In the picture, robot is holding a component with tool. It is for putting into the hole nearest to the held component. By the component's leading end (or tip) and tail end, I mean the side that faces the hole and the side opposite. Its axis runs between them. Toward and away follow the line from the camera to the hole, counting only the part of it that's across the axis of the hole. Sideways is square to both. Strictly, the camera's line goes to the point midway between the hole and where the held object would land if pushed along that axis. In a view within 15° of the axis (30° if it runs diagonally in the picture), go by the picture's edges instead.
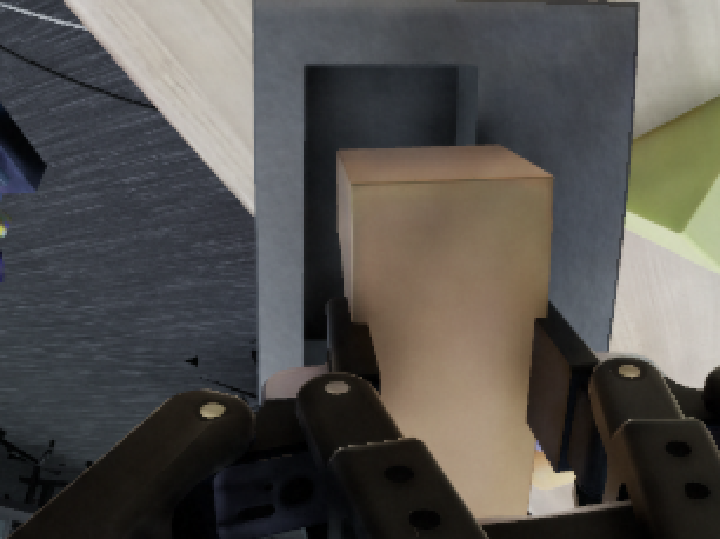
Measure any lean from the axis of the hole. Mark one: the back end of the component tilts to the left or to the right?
right
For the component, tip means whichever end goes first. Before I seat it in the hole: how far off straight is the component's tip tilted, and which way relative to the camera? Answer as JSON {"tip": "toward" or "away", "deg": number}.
{"tip": "away", "deg": 2}
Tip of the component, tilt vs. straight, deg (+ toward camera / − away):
-2°
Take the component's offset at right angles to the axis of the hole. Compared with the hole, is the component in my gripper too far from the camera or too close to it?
It's too far from the camera.
